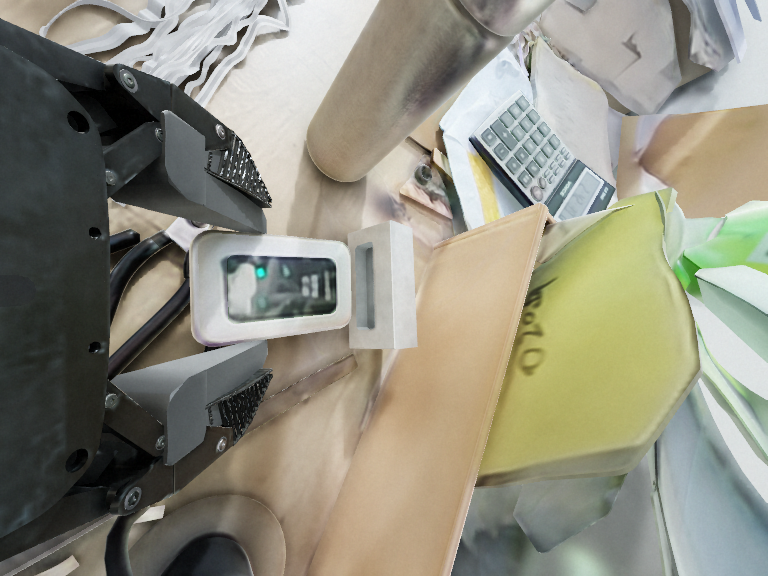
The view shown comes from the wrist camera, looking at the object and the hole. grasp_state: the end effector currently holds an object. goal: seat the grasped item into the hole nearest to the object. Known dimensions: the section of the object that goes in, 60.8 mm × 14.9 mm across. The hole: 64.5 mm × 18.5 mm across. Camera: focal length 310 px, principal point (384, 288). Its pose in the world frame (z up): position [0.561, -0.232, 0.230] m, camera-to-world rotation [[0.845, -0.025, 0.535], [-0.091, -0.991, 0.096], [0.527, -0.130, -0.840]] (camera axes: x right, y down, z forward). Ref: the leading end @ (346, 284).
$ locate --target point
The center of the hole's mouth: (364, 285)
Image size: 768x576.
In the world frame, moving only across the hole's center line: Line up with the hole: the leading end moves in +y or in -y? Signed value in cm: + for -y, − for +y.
0.1

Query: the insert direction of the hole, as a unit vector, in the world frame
[0.95, -0.06, -0.31]

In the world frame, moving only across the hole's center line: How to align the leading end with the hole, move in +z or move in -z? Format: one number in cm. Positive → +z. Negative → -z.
0.7

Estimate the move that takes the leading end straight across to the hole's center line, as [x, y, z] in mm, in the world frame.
[2.3, -1.2, 7.3]

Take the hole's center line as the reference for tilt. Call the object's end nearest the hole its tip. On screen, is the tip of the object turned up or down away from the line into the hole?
up

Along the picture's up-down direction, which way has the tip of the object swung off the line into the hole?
Upward

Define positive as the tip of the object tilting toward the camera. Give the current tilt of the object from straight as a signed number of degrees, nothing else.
8

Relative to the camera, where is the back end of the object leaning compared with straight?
Away from the camera

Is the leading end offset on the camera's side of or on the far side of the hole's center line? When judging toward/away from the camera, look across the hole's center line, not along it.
far side

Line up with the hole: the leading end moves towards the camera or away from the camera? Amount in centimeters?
towards, 0.8 cm

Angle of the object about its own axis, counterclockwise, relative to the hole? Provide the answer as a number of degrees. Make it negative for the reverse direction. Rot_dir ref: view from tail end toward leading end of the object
-7

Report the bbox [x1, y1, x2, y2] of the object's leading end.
[340, 248, 353, 319]

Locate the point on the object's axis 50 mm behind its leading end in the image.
(280, 286)

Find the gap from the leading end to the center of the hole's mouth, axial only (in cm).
1.1 cm

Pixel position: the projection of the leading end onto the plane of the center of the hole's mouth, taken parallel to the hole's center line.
(357, 285)
